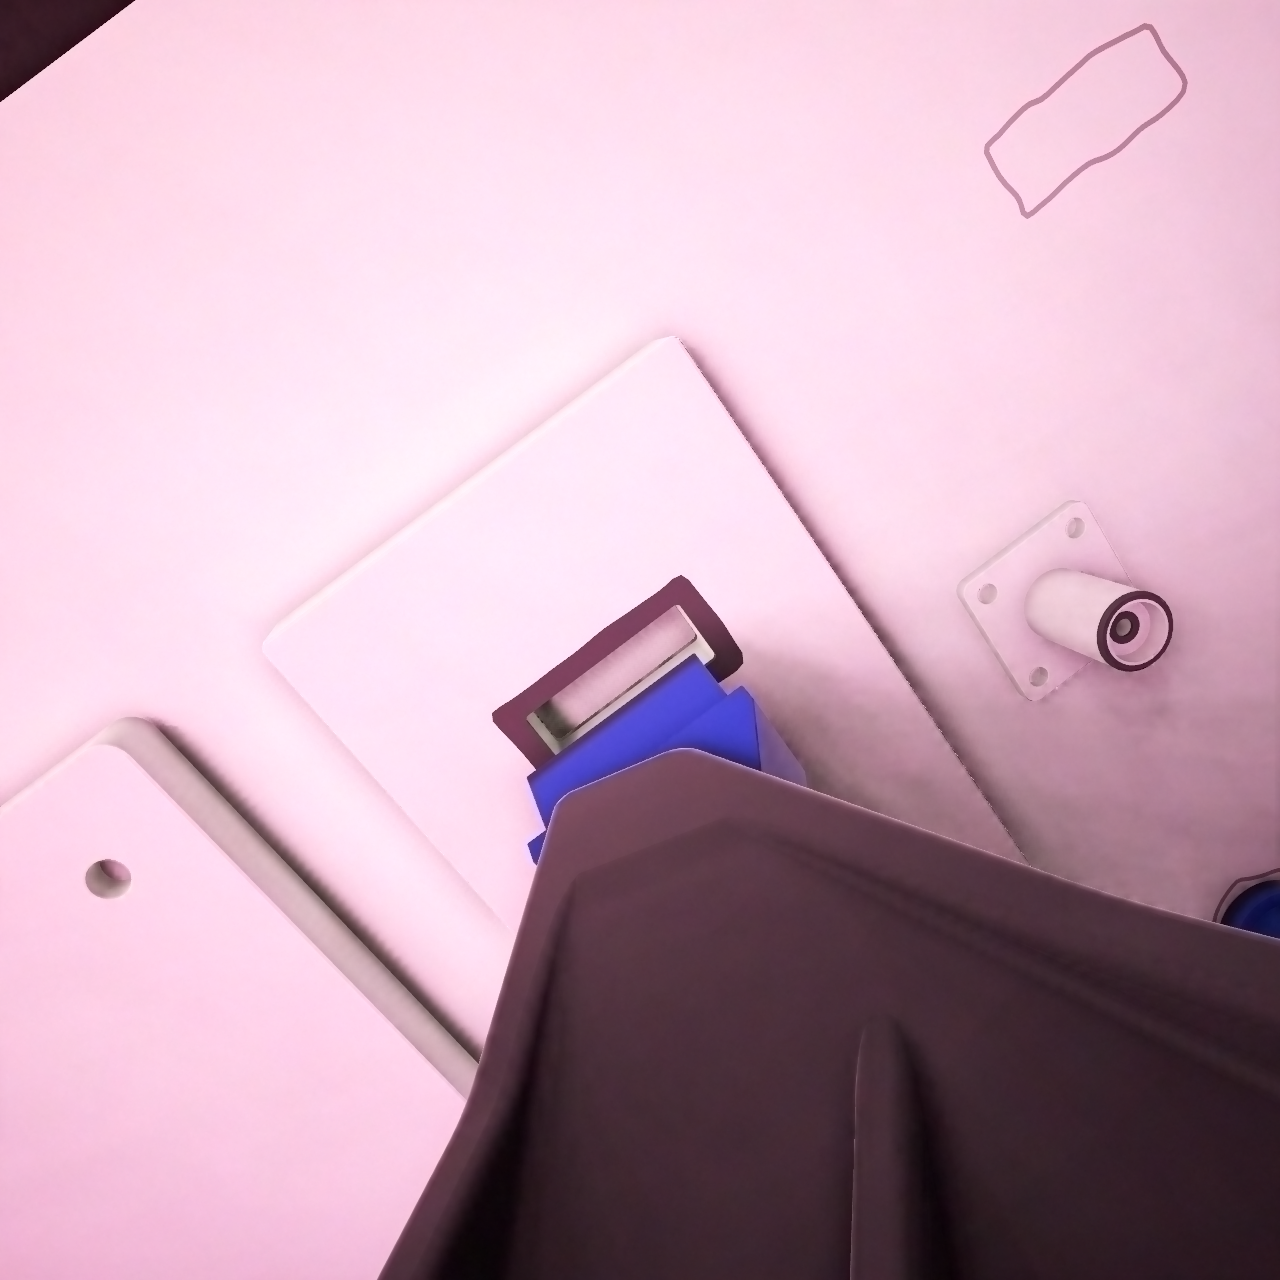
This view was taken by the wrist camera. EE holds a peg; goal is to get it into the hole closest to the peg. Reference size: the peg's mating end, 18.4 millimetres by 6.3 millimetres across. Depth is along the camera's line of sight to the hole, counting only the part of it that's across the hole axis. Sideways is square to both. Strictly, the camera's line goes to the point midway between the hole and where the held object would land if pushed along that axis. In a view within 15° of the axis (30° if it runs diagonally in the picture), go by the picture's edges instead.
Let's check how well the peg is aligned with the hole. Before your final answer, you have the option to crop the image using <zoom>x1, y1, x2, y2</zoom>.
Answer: <zoom>400, 490, 740, 830</zoom>
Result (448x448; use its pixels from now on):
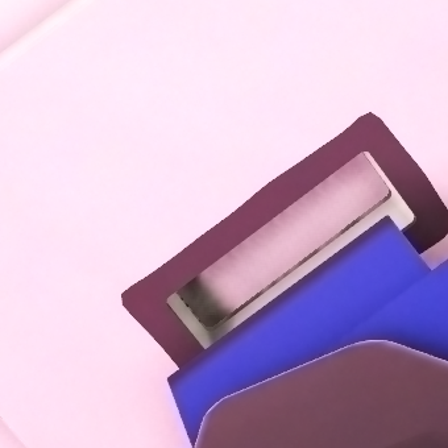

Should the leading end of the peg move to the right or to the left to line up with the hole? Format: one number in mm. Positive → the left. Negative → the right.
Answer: -1.7

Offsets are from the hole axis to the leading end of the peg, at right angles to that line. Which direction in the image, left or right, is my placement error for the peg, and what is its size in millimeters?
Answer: Left, 1.7 mm

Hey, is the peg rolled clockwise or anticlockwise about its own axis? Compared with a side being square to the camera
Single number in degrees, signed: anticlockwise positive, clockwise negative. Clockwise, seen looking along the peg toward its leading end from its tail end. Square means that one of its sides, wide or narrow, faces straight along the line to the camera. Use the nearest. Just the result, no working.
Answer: 8

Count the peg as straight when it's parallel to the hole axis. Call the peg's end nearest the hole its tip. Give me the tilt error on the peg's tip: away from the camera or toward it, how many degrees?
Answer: Toward the camera, 14°

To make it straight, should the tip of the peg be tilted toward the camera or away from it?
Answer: The tip should be tilted 14° away from the camera.

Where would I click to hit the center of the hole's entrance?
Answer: (292, 260)

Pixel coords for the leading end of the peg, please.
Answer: (301, 326)

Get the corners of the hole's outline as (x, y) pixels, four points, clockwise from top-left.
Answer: (162, 300), (366, 146), (420, 220), (220, 371)

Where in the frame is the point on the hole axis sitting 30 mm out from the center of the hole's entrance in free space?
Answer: (374, 407)

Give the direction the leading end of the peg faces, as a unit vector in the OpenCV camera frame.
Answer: [-0.29, -0.43, 0.86]

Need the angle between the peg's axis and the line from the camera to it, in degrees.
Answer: 35

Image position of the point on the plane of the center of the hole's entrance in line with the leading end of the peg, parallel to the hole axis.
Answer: (273, 270)
